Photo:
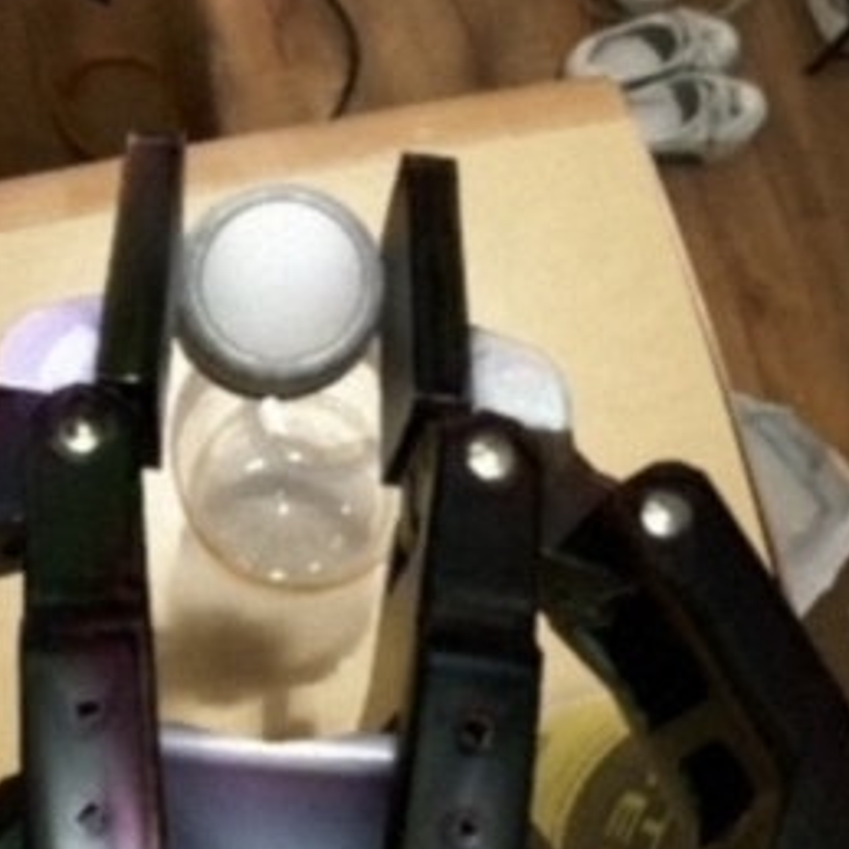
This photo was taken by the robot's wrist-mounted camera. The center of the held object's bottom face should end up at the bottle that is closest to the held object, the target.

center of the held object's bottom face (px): [276, 294]
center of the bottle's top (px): [328, 390]
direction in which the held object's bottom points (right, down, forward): [-0.07, 0.21, 0.97]
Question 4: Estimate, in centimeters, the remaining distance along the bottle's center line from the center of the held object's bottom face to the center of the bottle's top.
Can't tell exactly from nearly end-on: about 4.00 to 6.10 cm. A side view would settle it.
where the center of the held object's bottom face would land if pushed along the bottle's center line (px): [265, 380]
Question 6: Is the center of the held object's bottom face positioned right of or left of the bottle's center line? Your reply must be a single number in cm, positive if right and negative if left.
-1.14
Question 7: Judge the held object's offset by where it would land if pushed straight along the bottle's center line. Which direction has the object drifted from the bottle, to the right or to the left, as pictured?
It has drifted to the left.
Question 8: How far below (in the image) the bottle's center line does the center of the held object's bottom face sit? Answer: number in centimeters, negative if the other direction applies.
-0.16
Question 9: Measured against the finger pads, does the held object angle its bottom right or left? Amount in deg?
0°
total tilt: 8°
